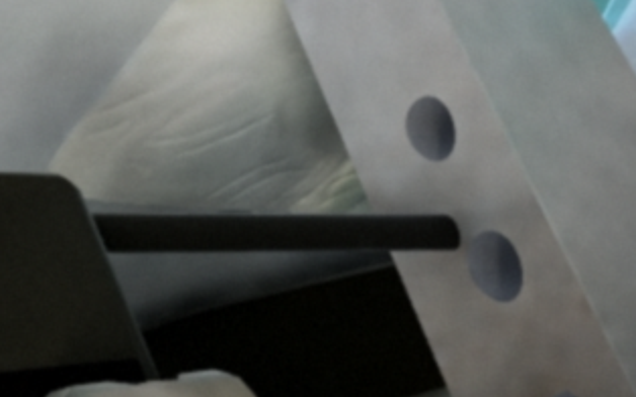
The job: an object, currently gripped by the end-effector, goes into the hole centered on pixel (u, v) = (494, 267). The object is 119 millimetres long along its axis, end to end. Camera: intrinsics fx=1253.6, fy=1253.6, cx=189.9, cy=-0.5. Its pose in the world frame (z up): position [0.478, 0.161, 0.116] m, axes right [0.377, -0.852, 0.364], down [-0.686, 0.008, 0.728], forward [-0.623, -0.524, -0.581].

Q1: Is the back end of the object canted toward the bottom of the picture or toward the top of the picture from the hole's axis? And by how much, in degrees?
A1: 0 deg
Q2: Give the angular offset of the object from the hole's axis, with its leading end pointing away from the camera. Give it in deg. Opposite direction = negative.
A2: 1
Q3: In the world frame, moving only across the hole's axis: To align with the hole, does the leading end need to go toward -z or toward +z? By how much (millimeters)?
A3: +z, 8 mm
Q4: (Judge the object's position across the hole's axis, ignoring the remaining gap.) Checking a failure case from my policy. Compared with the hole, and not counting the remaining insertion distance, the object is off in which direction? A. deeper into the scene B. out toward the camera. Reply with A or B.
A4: A
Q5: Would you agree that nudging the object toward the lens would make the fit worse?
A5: No
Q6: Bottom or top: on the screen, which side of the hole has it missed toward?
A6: top
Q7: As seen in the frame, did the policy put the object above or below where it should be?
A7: Above
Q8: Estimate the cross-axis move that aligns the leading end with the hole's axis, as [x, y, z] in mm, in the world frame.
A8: [3.3, -0.6, 7.6]
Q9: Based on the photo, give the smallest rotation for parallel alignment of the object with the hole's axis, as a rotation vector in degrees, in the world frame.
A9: [0, 0, 1]
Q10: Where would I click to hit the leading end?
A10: [448, 232]
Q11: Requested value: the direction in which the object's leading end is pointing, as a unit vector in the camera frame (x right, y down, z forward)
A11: [0.77, 0.12, 0.63]
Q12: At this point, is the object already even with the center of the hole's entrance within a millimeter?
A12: yes
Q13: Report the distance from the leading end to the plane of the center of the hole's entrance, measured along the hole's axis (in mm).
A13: 0 mm
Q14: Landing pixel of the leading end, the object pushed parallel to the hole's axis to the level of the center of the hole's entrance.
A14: [449, 232]
